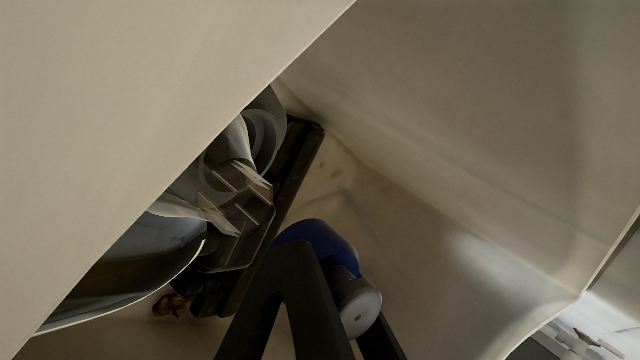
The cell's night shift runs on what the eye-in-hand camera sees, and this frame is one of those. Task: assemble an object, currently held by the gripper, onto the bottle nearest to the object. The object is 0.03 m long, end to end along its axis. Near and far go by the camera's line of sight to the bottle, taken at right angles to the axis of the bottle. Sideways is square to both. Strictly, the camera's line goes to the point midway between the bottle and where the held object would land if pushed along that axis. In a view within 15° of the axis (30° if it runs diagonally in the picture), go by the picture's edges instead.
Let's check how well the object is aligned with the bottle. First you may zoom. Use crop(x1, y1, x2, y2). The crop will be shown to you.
crop(210, 110, 460, 360)
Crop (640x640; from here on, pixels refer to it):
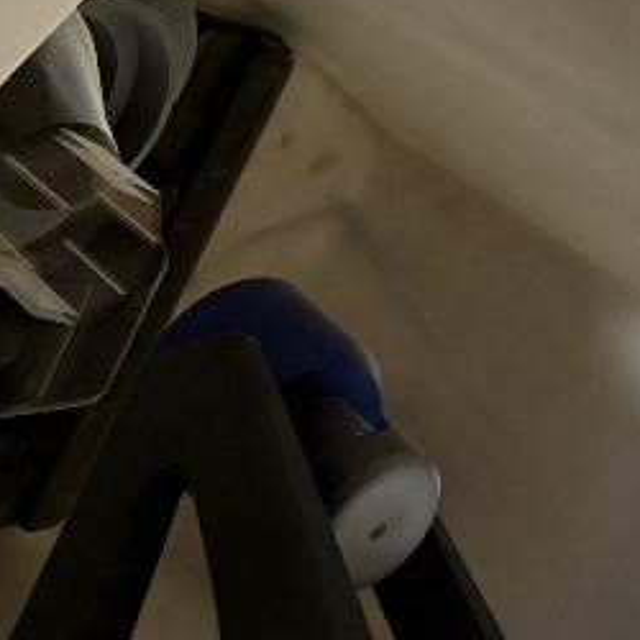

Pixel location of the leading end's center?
[231, 370]

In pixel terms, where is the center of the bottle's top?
[98, 253]

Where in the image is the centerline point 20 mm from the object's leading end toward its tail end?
[323, 471]

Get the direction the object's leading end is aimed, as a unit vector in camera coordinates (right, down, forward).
[-0.54, -0.44, 0.72]

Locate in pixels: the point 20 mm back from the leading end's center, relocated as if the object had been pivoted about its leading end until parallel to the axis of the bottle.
[347, 474]

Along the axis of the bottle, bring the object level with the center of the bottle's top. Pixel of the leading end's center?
[142, 291]

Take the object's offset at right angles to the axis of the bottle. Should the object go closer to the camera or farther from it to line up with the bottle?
Closer

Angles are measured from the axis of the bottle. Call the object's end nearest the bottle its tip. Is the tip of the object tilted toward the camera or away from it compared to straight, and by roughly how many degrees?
Away from the camera, 14°

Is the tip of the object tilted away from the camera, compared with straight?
Yes
